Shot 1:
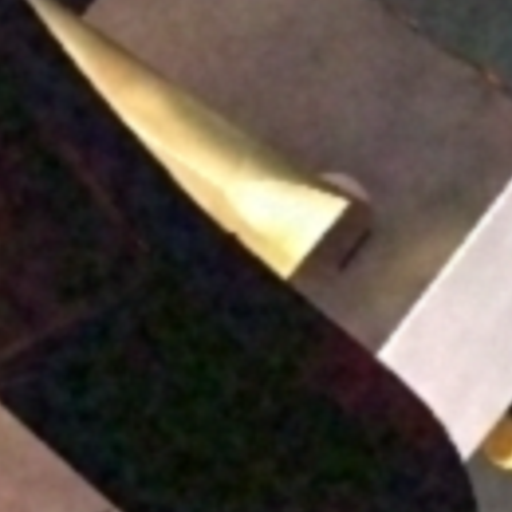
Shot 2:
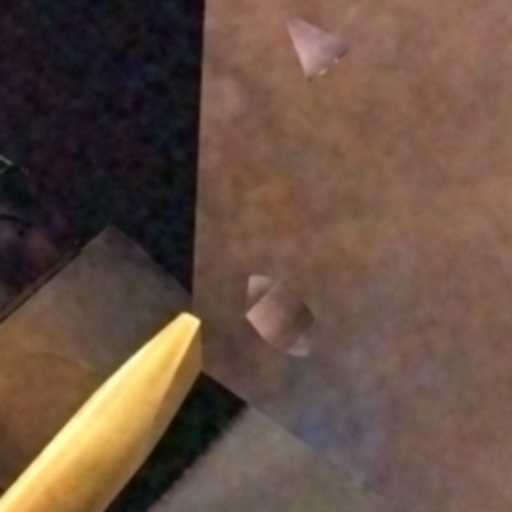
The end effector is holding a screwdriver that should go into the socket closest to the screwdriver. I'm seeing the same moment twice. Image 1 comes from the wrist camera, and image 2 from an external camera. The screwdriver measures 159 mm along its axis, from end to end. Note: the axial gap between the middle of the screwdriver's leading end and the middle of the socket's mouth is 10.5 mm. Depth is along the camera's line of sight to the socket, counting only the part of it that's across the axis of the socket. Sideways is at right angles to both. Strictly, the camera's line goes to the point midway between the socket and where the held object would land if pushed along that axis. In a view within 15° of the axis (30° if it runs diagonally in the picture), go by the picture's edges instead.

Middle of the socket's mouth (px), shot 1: (321, 231)
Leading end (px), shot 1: (311, 235)
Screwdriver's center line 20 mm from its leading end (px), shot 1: (205, 165)
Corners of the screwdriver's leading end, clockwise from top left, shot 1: (335, 186), (354, 203), (287, 284), (270, 266)
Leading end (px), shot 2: (194, 338)
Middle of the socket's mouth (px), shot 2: (278, 316)
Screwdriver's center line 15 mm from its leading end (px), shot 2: (130, 413)
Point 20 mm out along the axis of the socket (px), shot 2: (194, 406)
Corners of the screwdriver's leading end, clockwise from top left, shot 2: (183, 308), (203, 321), (205, 366), (187, 354)
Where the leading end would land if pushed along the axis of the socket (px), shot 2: (238, 294)
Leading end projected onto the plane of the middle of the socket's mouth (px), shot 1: (365, 261)
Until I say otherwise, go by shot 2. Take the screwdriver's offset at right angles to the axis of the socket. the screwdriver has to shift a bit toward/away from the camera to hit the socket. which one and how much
toward, 3.8 mm
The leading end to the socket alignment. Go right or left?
Right
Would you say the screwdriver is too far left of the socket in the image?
Yes
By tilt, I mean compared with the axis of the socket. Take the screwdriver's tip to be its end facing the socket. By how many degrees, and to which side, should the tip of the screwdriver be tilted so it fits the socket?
3.6° to the right
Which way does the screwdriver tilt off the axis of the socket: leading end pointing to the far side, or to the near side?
Near side
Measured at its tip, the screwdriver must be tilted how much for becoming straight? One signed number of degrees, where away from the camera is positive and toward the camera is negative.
+3.7°
